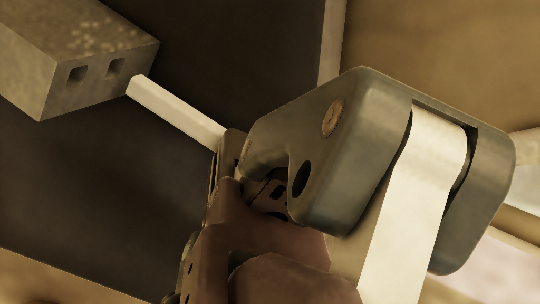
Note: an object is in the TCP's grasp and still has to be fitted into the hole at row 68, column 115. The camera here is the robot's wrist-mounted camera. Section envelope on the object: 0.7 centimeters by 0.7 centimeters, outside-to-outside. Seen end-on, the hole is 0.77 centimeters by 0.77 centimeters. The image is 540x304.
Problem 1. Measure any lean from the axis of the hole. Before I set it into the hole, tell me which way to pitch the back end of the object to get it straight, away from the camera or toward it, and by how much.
Toward the camera by 3°

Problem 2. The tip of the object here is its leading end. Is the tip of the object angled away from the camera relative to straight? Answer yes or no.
no

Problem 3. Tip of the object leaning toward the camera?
Yes

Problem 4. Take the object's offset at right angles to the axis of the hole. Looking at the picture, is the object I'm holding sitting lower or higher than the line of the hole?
lower

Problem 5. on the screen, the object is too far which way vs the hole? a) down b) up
a

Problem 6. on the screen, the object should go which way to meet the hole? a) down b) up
b

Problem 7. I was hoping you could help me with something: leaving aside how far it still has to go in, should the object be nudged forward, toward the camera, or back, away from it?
forward

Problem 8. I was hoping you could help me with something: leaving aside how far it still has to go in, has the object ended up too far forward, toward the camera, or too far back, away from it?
back
